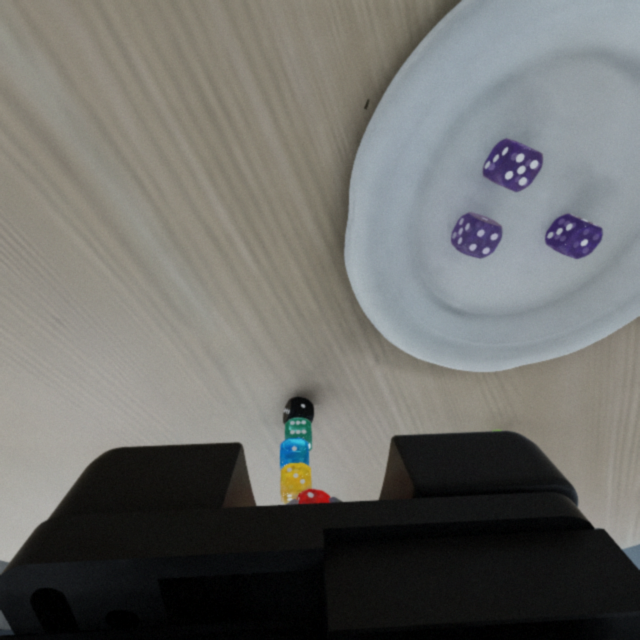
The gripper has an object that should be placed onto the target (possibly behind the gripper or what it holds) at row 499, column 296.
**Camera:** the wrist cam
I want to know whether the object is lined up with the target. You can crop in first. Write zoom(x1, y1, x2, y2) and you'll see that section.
zoom(260, 450, 380, 570)
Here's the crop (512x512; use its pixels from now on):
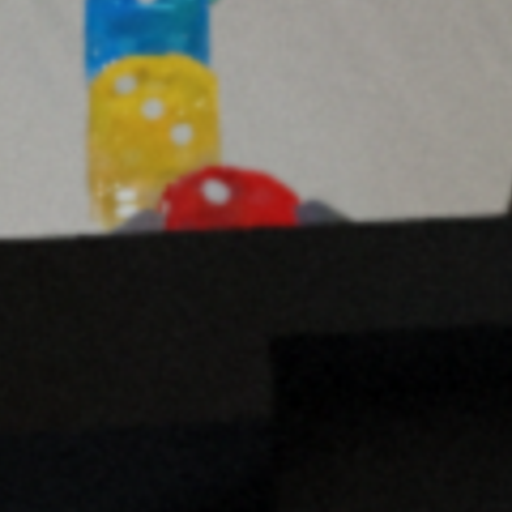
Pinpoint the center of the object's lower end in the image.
(223, 213)
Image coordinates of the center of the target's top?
(156, 209)
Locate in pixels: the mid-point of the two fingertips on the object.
(222, 245)
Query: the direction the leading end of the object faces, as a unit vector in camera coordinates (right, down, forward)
[-0.05, -0.38, 0.92]
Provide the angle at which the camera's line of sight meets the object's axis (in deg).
49 degrees
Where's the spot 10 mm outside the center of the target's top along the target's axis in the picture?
(156, 308)
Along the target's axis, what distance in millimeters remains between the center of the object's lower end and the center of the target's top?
4 mm
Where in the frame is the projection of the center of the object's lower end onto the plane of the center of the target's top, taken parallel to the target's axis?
(222, 173)
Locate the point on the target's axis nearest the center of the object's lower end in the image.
(156, 249)
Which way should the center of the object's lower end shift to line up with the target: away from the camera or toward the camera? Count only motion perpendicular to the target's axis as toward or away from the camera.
Away
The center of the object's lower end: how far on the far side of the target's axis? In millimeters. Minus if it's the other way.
-6
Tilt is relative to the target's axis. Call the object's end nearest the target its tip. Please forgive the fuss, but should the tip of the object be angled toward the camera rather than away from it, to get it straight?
Yes
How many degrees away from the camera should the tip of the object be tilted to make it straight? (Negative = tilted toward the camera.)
-12°
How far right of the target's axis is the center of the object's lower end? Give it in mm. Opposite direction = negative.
7
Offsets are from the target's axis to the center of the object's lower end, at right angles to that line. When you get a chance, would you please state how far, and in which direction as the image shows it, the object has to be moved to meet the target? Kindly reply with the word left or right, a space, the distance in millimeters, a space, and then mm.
left 7 mm
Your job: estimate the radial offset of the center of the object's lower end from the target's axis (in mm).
9 mm
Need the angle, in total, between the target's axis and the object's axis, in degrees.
12 degrees
